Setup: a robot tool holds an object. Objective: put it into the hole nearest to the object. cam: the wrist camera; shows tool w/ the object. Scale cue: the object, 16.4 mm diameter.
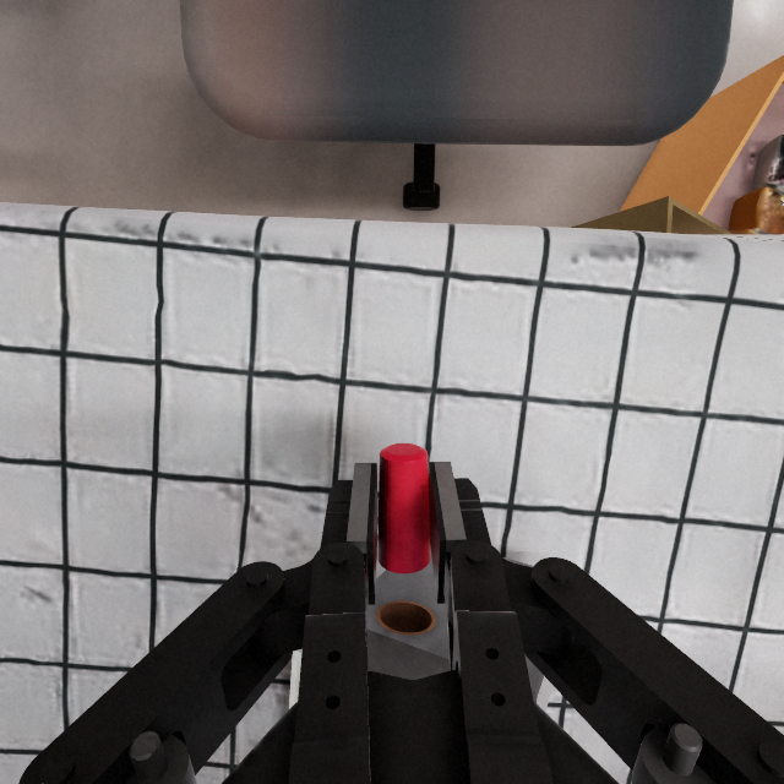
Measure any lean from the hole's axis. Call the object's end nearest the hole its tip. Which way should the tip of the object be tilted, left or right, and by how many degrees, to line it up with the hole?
Left, 5.1 degrees

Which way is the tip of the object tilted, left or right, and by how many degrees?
Right, 5.1 degrees

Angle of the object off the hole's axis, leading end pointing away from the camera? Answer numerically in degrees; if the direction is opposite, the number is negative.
6.7

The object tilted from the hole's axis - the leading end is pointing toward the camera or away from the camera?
away

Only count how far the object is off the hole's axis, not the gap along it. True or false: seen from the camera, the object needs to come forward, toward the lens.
False

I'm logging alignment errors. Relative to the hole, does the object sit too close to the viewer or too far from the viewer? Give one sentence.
It sits too close to the viewer.
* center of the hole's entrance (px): (406, 617)
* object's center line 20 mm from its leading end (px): (403, 501)
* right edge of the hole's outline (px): (432, 620)
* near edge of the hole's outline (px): (404, 632)
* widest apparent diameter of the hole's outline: 52 px
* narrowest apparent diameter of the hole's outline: 29 px
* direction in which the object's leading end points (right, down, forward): [0.01, 0.96, 0.29]
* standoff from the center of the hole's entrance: 23.0 mm
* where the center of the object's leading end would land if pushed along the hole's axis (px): (397, 626)
